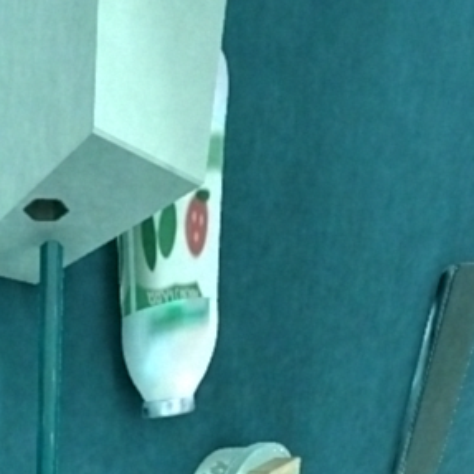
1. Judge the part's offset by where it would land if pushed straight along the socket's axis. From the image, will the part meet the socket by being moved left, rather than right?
Yes
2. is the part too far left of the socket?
no
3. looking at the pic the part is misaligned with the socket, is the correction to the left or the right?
to the left
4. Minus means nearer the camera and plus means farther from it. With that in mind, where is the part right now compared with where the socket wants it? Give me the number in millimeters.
+11.6 mm
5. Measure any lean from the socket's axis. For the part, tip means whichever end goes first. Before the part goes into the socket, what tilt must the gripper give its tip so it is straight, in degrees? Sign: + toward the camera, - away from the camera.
+5°
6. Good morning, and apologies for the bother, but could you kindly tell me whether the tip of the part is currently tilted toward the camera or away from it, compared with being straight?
Away
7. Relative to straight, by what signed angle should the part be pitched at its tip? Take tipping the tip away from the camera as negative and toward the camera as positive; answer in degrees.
+5°
